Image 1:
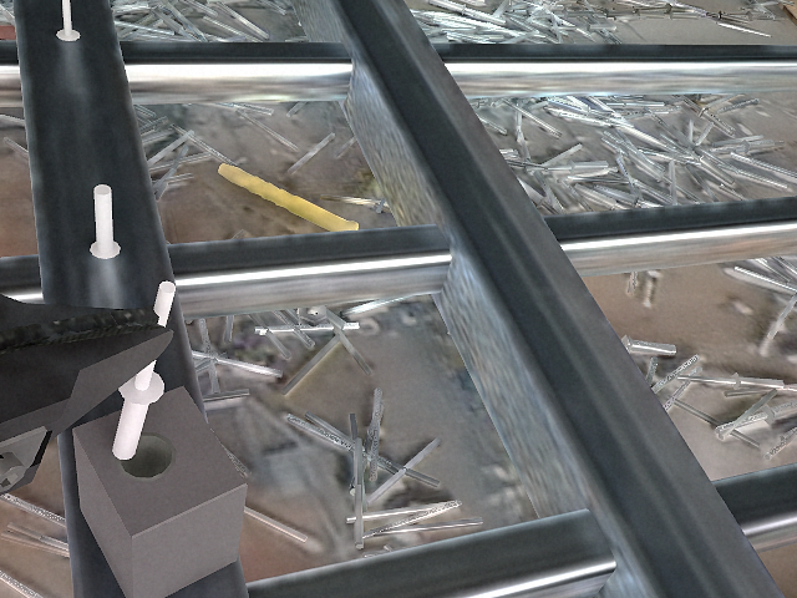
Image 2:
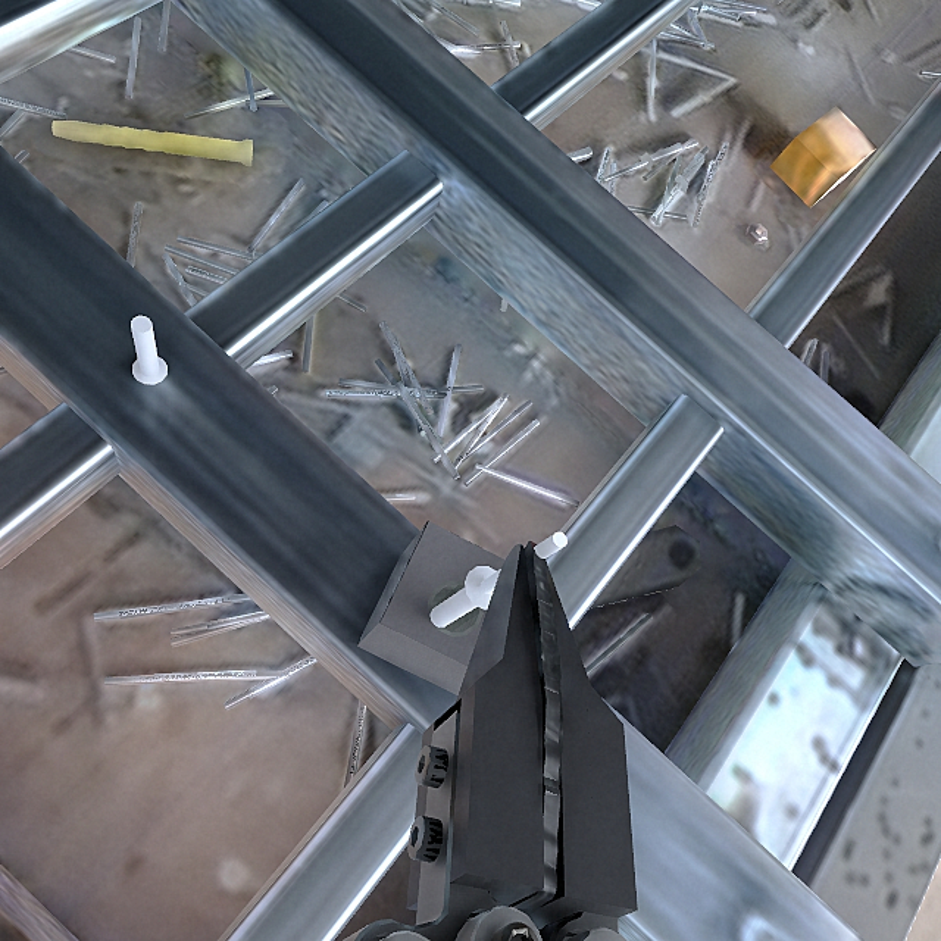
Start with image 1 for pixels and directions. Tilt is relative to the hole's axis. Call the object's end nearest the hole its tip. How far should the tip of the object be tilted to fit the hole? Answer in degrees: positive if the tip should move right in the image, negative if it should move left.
+9°
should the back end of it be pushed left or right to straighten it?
left
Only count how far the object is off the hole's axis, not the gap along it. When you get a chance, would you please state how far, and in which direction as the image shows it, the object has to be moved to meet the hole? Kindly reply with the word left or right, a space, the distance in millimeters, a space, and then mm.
right 4.6 mm
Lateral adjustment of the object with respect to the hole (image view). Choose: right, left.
Right
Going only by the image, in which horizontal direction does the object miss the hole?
Leftward
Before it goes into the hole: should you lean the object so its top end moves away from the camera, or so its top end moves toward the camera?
away
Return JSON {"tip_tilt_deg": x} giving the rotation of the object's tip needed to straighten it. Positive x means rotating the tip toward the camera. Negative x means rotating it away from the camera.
{"tip_tilt_deg": 3}
